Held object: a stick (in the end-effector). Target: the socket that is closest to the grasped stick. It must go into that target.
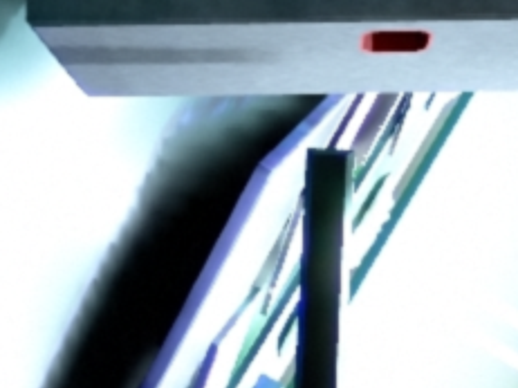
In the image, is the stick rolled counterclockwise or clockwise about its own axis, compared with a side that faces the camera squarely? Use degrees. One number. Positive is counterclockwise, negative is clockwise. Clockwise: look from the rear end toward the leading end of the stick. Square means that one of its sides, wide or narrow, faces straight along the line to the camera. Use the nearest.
2.1
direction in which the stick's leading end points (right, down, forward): [0.05, -0.99, 0.14]
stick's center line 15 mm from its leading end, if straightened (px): x=333, y=289
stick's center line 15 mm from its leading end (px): x=324, y=289
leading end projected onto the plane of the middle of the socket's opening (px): x=329, y=54
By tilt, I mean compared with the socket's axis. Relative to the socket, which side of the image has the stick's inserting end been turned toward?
Right
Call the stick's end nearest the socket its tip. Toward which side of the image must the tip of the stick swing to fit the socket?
Left
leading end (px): x=331, y=152
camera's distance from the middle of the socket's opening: 11.8 cm
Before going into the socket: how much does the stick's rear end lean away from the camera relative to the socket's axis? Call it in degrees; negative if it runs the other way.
-0.2
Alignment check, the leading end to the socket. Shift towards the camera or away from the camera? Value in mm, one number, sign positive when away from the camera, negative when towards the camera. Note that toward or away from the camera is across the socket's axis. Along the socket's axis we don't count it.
-3.7
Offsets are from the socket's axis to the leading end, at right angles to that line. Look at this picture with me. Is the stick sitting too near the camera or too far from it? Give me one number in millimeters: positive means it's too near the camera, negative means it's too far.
-3.7 mm
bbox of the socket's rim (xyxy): [363, 31, 429, 51]
